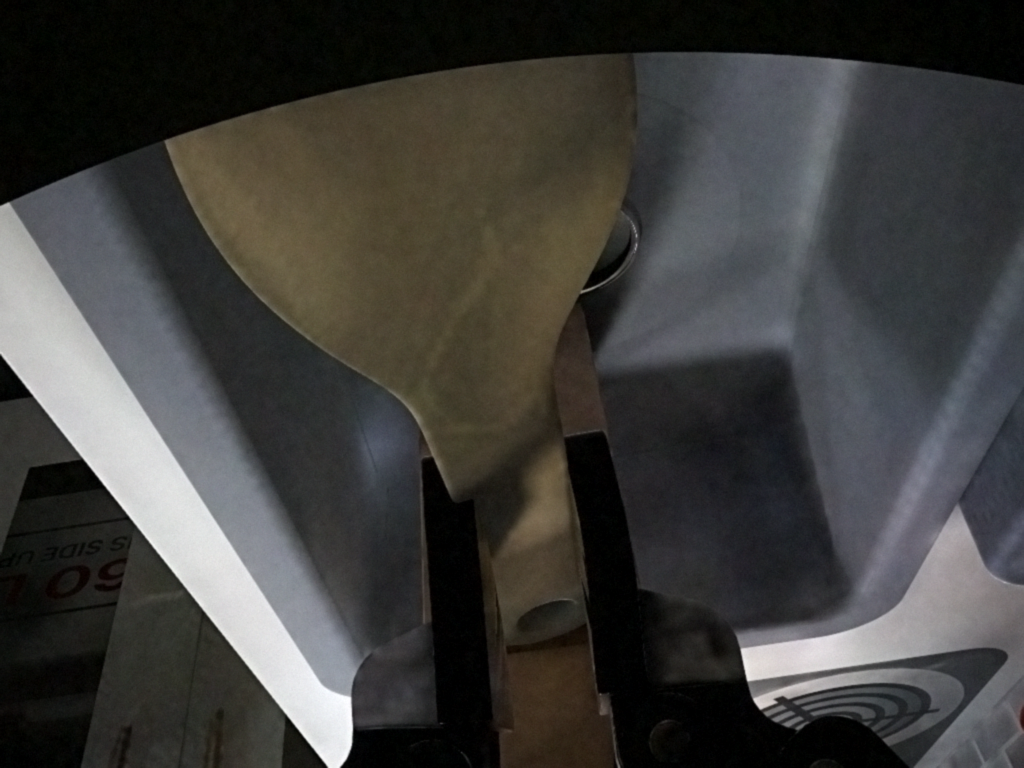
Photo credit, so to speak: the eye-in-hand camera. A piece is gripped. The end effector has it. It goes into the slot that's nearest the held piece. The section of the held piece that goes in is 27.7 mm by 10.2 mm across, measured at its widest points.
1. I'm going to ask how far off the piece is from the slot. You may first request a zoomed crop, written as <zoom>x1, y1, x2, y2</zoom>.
<zoom>200, 228, 740, 768</zoom>
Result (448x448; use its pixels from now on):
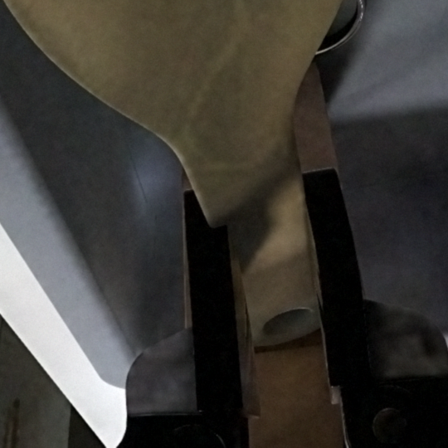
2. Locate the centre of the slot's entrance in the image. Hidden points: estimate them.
(275, 330)
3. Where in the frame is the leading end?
(288, 322)
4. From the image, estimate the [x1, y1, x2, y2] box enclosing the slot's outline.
[221, 305, 332, 357]
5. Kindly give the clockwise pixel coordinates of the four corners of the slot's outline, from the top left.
(221, 318), (326, 305), (332, 343), (223, 357)
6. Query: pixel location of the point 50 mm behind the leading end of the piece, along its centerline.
(266, 239)
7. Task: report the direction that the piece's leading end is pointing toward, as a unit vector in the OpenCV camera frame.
[0.12, 0.56, 0.82]
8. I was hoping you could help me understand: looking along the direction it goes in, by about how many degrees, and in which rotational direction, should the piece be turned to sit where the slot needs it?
10.5° clockwise
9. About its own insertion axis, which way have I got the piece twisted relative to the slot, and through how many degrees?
Counterclockwise, through 10.5 degrees.
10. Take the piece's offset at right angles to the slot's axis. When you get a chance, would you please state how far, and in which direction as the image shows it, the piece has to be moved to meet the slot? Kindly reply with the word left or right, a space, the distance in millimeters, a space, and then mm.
left 4 mm
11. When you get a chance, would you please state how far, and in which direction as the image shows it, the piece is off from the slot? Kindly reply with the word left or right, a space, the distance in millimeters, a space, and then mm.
right 4 mm
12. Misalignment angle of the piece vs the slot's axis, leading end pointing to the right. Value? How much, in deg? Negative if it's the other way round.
+2.8
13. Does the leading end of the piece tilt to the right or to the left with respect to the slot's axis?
right
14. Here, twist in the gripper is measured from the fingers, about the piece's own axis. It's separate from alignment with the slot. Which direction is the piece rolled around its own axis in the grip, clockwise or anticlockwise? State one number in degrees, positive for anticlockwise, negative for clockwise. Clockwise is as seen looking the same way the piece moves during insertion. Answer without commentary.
+9.9
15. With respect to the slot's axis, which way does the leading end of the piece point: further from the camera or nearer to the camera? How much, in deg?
further, 6.1°
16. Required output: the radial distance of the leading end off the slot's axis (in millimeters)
4 mm
